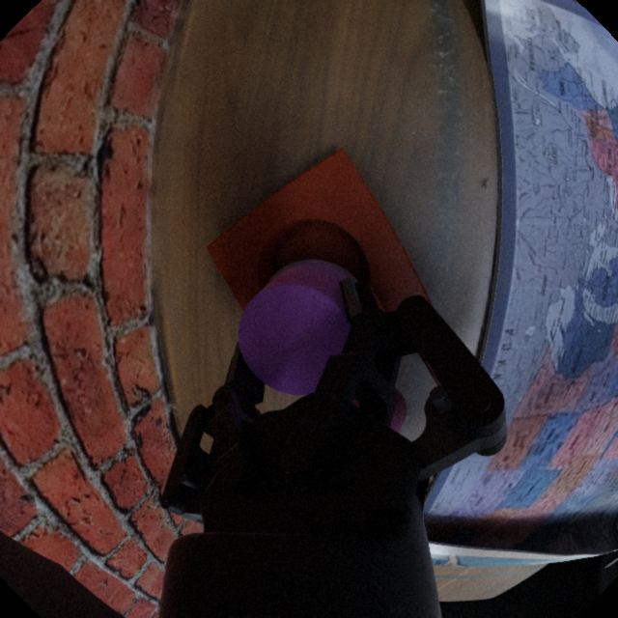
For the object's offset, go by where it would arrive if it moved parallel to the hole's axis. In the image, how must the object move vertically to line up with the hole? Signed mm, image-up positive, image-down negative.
+24.6 mm
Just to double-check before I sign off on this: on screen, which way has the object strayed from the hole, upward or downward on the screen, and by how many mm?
Downward, 24.6 mm
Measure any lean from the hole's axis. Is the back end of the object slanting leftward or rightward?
It slants rightward.
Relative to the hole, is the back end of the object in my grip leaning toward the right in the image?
Yes
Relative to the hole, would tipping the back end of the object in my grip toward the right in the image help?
No
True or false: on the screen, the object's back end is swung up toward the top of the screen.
True
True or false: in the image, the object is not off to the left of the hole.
True
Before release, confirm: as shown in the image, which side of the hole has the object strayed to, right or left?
Right
